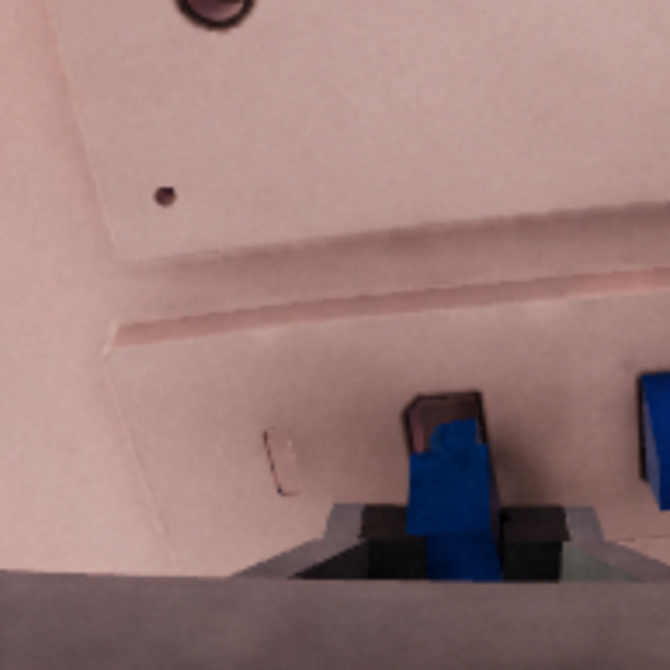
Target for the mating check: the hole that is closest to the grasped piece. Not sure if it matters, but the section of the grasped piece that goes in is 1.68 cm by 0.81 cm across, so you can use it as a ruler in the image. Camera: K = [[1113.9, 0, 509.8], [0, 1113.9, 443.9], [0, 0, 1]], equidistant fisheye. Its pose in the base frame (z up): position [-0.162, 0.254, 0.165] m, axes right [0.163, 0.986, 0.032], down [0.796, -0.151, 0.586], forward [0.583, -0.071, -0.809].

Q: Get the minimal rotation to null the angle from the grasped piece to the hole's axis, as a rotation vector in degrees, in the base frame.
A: [-1, -6, 0]
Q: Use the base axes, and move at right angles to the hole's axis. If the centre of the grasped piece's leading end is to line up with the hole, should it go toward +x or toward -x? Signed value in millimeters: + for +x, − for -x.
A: 0.0
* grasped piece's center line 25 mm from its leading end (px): [462, 573]
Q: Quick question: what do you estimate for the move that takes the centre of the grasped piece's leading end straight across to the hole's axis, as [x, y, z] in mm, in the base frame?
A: [0.0, -2.2, 0.0]
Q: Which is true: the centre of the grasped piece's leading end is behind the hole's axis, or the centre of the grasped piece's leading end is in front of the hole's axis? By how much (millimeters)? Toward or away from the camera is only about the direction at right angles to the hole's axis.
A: in front, 0.5 mm
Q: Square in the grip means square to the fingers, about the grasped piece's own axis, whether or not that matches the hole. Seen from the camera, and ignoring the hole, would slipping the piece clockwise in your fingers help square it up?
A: Yes
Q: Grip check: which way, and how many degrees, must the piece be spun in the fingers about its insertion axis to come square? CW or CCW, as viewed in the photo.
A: CW 11°
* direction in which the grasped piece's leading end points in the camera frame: [-0.04, -0.66, 0.75]
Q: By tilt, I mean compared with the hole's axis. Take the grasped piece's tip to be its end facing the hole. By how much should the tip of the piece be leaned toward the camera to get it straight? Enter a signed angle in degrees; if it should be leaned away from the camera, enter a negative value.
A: -6°
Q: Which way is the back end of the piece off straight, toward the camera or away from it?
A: Away from the camera, by 6°.
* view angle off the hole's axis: 36 deg
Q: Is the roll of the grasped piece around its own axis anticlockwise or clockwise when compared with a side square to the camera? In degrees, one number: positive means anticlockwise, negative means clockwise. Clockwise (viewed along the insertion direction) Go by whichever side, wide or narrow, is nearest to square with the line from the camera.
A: +10
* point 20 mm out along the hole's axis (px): [446, 525]
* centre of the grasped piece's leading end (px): [461, 459]
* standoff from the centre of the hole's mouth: 3.6 mm
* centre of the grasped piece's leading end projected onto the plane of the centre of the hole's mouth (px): [461, 446]
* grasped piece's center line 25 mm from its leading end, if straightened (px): [460, 561]
